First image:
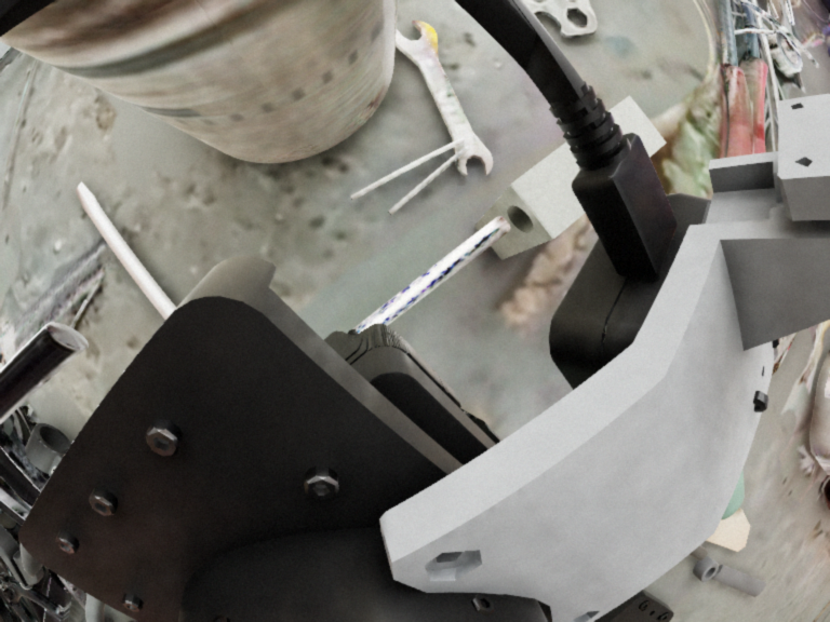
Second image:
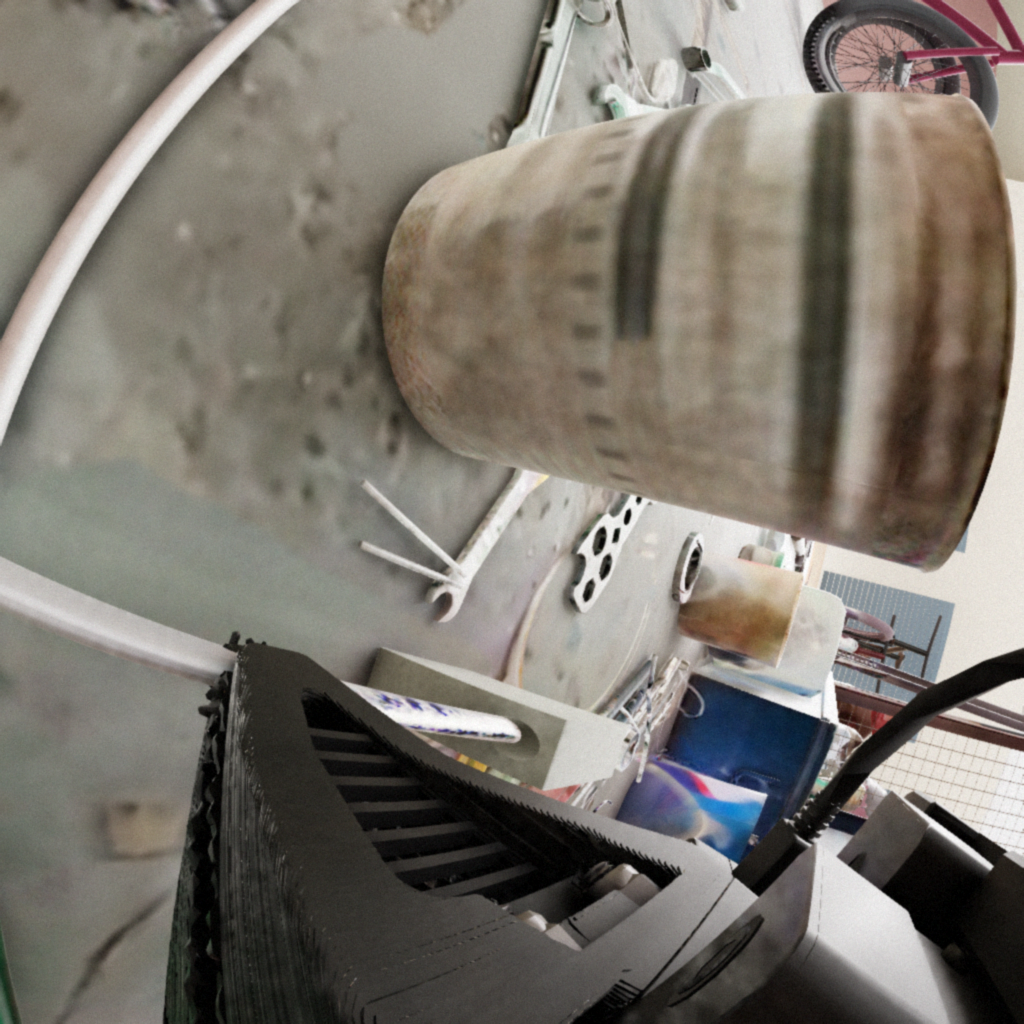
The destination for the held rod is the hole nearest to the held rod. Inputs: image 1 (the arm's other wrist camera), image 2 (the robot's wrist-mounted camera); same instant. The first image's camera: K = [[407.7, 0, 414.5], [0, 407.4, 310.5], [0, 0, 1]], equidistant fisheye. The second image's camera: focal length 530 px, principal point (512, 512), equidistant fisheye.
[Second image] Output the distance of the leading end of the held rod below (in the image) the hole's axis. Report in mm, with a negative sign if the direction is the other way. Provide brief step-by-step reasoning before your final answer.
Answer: Leading end at (504, 729), hole at (512, 738)
Gap along the axis ≈ 4.7 mm
Pushed straight in, it lands at (512, 729)
Its miss has a component of 8.4 px up in the image
Scale that way ≈ 3.45 px/mm
Offset = 8.4 / 3.45 = 2.4 mm
Final answer: -2.4

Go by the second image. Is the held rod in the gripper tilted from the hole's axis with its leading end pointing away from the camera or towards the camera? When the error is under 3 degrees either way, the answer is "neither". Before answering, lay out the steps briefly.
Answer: Leading end at (504, 729)
50 mm back along its center line: (366, 704)
If it were straight, that would be at (381, 717)
The difference has a component of 16.7 px away from the camera
At about 3.59 px/mm, that's 16.7 / 3.59 = 4.7 mm
Its back end leans asin(4.7 / 50) = 5° that way, so its leading end points towards the camera
Final answer: Towards

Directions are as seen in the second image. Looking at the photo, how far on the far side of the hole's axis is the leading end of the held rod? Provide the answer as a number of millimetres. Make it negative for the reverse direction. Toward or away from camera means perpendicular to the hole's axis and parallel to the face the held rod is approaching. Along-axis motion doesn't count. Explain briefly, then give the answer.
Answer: The second image: leading end at (504, 729), hole at (512, 738)
The first image: leading end at (504, 222), hole at (519, 219)
Let g be the gap along the axis, d the offset away from the second image's camera, and s the offset downward in the second image
s ≈ -2.4 mm
In the second image it looks 2.3 mm out along the axis: 0.48 g + 0.88 d + 0.01 s = 2.3
In the first image it looks 4.7 mm out along the axis: 0.95 g + 0.31 d - 0.09 s = 4.7
Solving: g = 4.7 mm, d = 0.1 mm
Final answer: +0.1

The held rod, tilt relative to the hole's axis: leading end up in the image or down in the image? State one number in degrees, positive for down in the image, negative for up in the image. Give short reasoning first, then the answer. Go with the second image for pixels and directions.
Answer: Leading end at (504, 729)
50 mm back along its center line: (366, 704)
If it were straight, that would be at (381, 717)
The difference has a component of 11.5 px up in the image
At about 4.83 px/mm, that's 11.5 / 4.83 = 2.4 mm
Its back end leans asin(2.4 / 50) = 3° that way, so its leading end points down in the image
Final answer: +3
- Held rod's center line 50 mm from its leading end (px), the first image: (387, 313)
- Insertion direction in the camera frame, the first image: [0.78, -0.63, -0.02]
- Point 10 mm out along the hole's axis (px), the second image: (494, 737)
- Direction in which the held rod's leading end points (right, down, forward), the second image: [0.55, 0.41, 0.73]
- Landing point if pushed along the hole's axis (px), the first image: (514, 214)

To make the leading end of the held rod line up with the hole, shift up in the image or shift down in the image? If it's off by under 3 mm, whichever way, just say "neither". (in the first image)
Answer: neither

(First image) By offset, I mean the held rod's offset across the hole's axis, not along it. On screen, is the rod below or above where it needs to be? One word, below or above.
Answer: above
